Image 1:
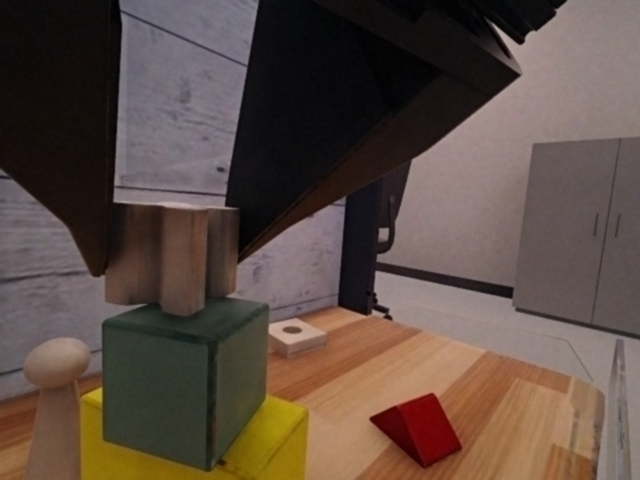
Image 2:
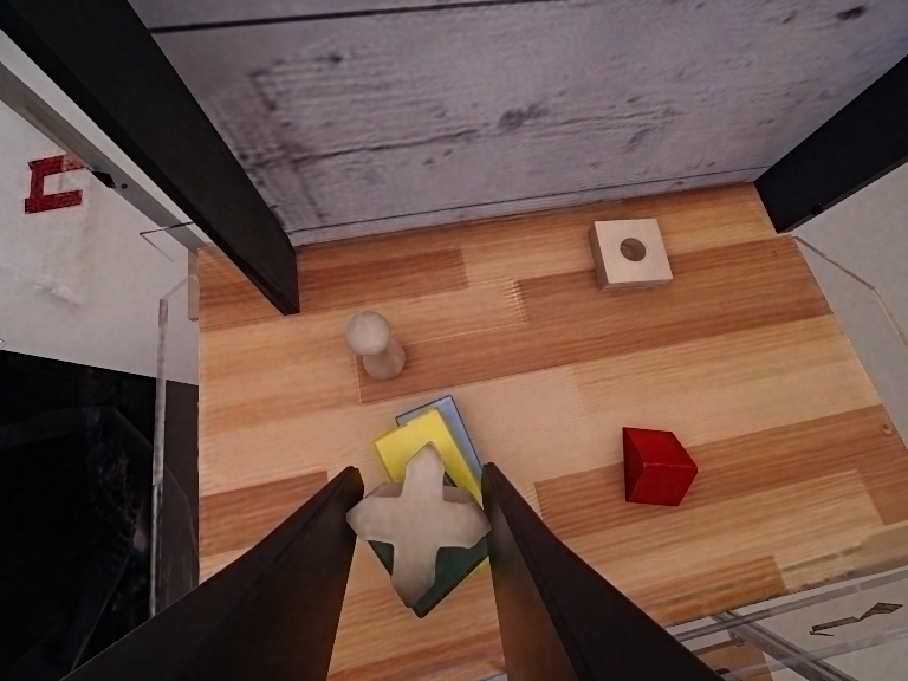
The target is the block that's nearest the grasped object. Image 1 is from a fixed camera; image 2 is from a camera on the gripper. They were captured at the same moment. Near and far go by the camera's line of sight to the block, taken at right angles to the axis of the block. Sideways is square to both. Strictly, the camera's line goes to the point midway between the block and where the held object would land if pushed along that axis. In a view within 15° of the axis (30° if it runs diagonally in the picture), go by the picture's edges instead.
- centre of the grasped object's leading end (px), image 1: (177, 296)
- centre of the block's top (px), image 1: (196, 309)
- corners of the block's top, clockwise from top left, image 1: (98, 318), (184, 289), (271, 302), (213, 340)
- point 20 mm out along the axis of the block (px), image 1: (199, 231)
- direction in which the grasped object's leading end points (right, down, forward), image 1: [-0.08, 0.99, 0.13]
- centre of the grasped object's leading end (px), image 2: (423, 500)
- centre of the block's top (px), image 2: (430, 538)
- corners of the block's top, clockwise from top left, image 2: (358, 531), (440, 463), (501, 545), (419, 623)
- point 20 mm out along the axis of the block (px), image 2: (429, 561)
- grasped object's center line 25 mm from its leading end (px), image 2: (418, 521)
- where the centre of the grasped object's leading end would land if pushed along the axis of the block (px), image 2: (423, 499)
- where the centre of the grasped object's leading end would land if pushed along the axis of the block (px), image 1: (176, 299)
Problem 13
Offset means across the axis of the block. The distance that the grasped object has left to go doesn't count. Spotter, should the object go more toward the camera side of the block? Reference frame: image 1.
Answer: Yes
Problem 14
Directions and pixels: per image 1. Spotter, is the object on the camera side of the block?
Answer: No
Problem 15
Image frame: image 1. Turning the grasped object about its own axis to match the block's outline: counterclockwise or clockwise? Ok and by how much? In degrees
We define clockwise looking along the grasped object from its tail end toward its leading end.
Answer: clockwise, 2°
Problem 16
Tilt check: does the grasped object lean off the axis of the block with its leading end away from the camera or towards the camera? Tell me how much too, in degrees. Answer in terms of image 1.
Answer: away, 2°
